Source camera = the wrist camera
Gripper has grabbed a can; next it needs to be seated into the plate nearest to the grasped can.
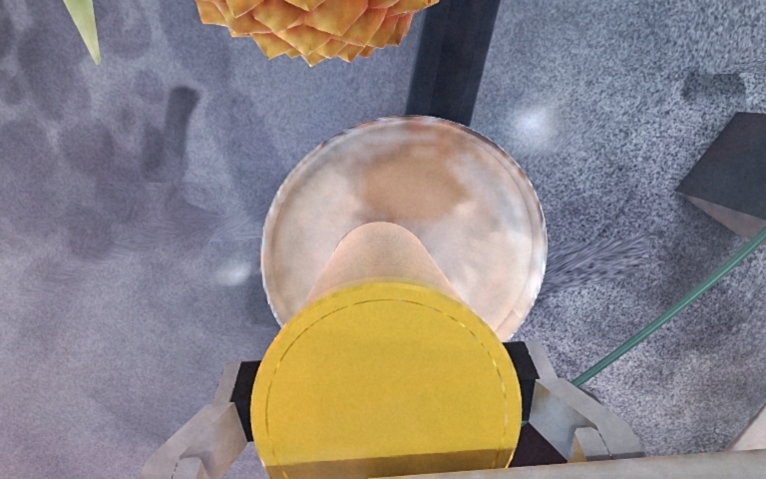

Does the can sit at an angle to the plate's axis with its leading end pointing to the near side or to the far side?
Far side
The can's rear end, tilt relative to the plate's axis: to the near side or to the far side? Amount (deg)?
11° to the near side
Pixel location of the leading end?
(380, 270)
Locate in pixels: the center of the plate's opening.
(404, 264)
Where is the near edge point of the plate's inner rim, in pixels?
(383, 120)
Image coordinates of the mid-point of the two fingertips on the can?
(383, 362)
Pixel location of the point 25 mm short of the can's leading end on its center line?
(380, 278)
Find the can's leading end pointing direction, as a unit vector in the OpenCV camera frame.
[-0.01, -0.12, 0.99]
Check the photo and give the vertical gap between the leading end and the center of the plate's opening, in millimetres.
6.3
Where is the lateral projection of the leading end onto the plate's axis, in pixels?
(405, 267)
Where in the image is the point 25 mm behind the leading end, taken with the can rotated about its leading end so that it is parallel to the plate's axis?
(381, 285)
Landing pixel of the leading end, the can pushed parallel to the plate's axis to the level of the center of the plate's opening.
(380, 267)
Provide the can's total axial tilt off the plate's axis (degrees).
11
